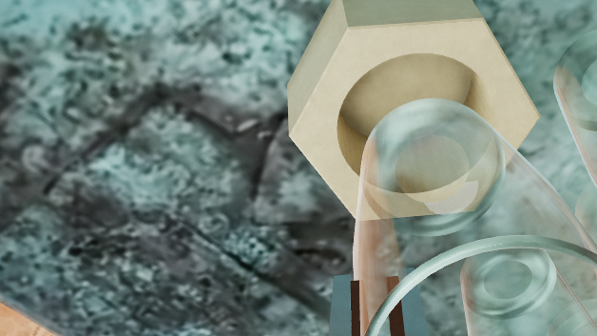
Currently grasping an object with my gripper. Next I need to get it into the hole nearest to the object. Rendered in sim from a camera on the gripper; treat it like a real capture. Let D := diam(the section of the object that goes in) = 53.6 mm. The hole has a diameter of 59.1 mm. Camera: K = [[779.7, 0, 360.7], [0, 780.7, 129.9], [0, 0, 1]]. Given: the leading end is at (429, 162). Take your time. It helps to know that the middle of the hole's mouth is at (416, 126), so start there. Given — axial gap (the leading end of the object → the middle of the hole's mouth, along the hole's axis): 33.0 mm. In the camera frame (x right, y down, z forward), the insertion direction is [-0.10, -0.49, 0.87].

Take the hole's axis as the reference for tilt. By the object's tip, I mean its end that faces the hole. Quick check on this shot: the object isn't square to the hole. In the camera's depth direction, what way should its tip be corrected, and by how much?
Toward the camera, 8°
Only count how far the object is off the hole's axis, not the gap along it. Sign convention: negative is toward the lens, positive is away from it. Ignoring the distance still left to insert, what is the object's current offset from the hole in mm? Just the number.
-4.8
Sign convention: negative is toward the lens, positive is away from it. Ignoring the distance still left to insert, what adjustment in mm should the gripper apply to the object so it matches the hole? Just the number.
4.8
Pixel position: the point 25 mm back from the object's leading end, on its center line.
(442, 195)
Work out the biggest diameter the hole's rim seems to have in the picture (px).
160 px
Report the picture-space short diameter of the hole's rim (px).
137 px
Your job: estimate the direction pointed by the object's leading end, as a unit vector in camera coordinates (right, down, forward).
[-0.07, -0.36, 0.93]
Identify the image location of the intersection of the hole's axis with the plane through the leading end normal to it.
(432, 174)
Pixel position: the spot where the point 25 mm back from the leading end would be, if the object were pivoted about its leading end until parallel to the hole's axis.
(443, 205)
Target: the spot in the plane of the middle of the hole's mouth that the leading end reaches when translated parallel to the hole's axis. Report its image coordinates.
(414, 115)
